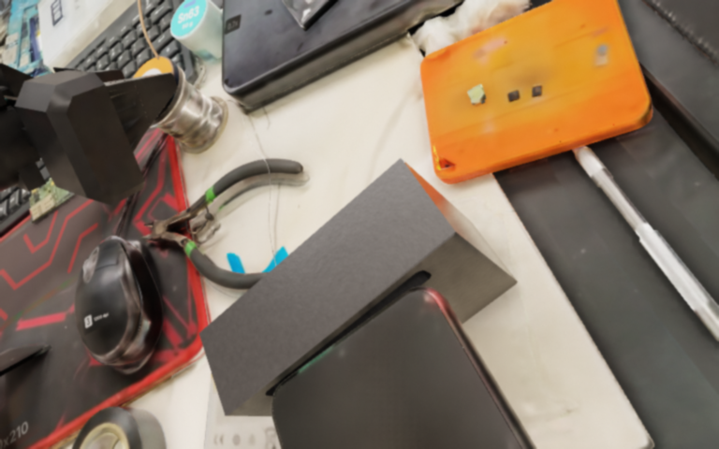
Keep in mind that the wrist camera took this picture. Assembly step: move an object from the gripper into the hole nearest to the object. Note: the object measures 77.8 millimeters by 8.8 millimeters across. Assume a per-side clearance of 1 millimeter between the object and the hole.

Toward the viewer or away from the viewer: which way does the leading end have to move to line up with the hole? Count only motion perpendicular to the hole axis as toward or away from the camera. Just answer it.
away

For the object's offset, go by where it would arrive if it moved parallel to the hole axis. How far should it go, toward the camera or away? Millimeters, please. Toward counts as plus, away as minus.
-3.4 mm

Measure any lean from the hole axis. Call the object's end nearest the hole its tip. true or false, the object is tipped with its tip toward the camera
false

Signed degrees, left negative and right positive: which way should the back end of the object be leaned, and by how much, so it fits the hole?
+3°

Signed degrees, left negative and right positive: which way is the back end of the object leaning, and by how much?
-3°

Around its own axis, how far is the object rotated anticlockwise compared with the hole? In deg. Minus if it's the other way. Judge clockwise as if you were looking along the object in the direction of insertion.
-2

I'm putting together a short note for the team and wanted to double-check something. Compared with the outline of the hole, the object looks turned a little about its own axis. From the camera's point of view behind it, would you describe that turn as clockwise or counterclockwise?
Clockwise
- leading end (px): [347, 338]
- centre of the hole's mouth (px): [345, 336]
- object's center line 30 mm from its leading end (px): [379, 413]
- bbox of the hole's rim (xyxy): [265, 270, 430, 396]
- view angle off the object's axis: 62°
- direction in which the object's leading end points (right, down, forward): [-0.37, -0.69, 0.62]
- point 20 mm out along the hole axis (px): [369, 384]
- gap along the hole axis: 2.3 mm
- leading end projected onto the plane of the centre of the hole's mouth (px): [344, 333]
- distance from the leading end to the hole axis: 3.4 mm
